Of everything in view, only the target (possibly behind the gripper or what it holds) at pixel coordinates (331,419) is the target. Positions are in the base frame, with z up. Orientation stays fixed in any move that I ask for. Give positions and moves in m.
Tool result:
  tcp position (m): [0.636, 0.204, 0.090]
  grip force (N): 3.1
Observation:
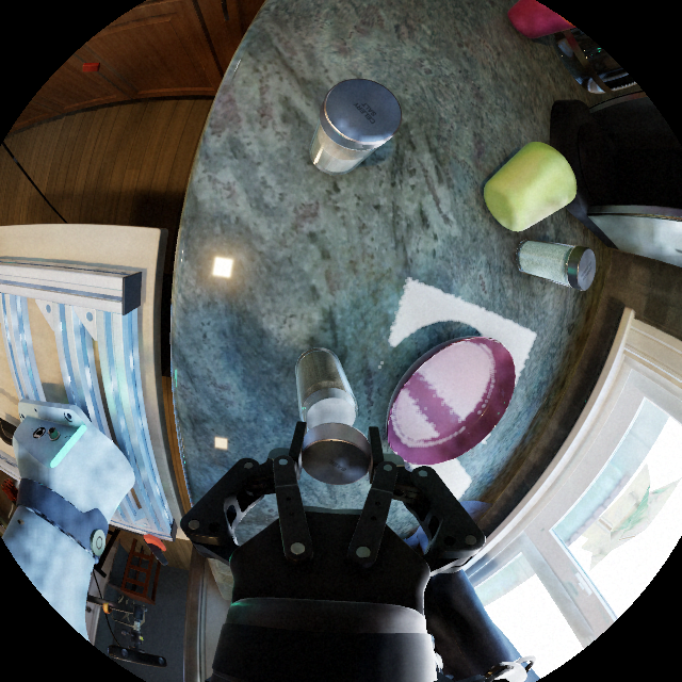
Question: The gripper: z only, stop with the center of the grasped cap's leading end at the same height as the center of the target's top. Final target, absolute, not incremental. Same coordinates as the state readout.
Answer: [0.636, 0.204, 0.067]
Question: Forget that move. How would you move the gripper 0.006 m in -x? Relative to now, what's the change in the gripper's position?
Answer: [-0.006, 0.000, 0.000]
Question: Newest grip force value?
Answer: 3.1 N
